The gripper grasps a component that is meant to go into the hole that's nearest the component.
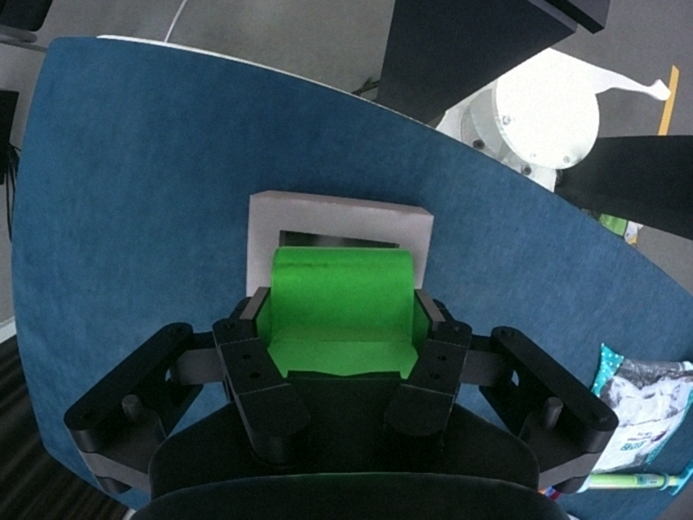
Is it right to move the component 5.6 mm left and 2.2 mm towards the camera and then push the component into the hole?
No. Tilt the component's tail end 11° away from the camera, pivoting on its leading end. Turn it 5° clockwise, as seen from its tail end. Then make that move, and slide it straight in.
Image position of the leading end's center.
[341, 305]
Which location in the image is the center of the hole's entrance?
[333, 293]
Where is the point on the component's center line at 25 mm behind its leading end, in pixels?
[341, 317]
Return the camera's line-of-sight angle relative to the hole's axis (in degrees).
22
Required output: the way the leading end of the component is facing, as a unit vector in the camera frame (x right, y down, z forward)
[-0.02, -0.08, 1.00]
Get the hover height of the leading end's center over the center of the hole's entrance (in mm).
9.8
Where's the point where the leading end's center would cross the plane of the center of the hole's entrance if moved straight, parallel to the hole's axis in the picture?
[342, 298]
